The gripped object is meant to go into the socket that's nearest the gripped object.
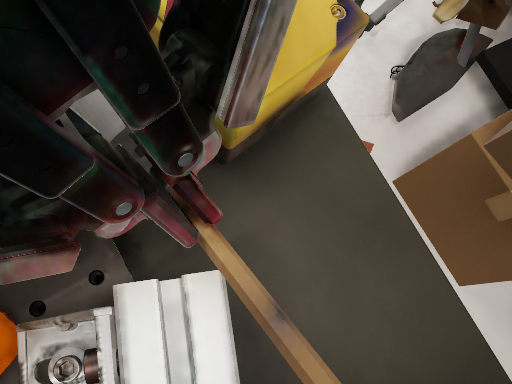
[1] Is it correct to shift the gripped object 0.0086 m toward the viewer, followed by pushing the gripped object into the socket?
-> Not yet. Swing the gripped object's tail end 16° away from the viewer, pivoting on its leading end. Then make that move, and slide it straight in.
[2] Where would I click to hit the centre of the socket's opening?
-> (142, 150)
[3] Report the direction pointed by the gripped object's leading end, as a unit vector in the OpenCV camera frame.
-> [-0.56, -0.59, 0.58]
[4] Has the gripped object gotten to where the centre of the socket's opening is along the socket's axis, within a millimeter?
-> no
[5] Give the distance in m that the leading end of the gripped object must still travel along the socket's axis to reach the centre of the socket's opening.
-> 0.0047 m
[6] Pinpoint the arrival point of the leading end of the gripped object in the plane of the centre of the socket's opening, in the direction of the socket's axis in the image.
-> (150, 160)
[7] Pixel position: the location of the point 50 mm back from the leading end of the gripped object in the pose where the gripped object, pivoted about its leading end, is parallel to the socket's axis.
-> (238, 276)
